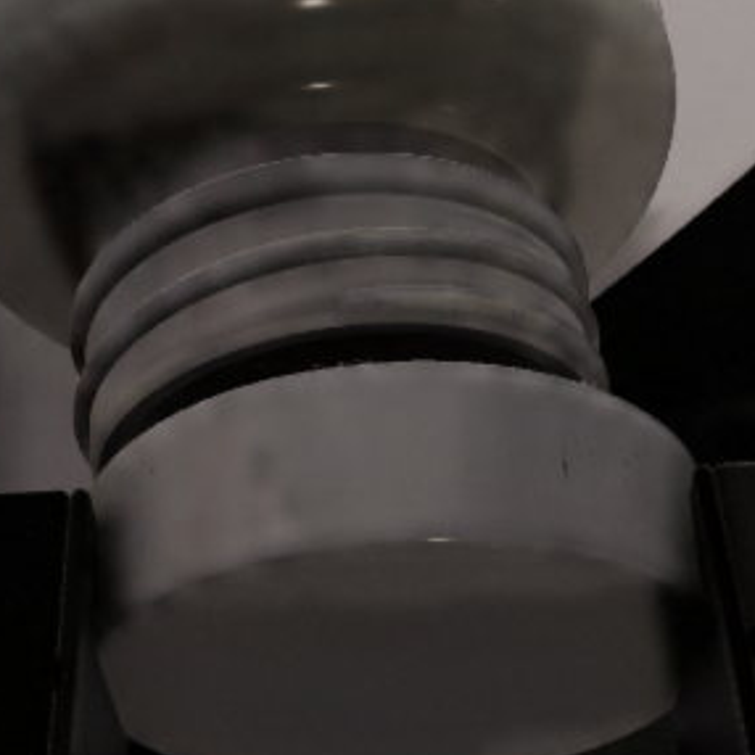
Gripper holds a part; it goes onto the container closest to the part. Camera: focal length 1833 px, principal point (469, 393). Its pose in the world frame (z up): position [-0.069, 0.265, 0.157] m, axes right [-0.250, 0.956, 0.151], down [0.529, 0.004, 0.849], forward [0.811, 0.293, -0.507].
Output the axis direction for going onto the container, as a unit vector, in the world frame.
[0.00, 0.00, -1.00]

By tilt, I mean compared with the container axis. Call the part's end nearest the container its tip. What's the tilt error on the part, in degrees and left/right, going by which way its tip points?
5° right

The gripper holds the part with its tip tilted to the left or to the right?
The tip is tilted to the right.

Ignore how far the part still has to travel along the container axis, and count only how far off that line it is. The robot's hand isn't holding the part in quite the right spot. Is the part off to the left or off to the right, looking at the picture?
It's off to the right.

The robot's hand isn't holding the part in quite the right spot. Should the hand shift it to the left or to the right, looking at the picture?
It should shift it to the left.

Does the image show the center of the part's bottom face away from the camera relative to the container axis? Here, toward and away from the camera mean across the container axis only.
no

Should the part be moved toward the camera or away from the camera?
away from the camera

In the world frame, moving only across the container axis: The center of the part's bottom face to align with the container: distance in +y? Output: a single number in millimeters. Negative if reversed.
-1.6

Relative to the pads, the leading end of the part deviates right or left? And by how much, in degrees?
0°

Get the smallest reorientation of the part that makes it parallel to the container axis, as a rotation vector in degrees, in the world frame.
[-5, -1, 0]
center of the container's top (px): (352, 461)
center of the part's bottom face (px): (395, 520)
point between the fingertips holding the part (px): (396, 563)
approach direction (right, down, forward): [-0.15, -0.85, 0.51]
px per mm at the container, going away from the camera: 7.1
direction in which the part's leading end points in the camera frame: [-0.07, -0.86, 0.51]
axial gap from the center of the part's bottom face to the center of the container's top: 6.1 mm
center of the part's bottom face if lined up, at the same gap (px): (363, 541)
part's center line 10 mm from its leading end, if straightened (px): (416, 661)
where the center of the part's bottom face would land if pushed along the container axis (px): (383, 439)
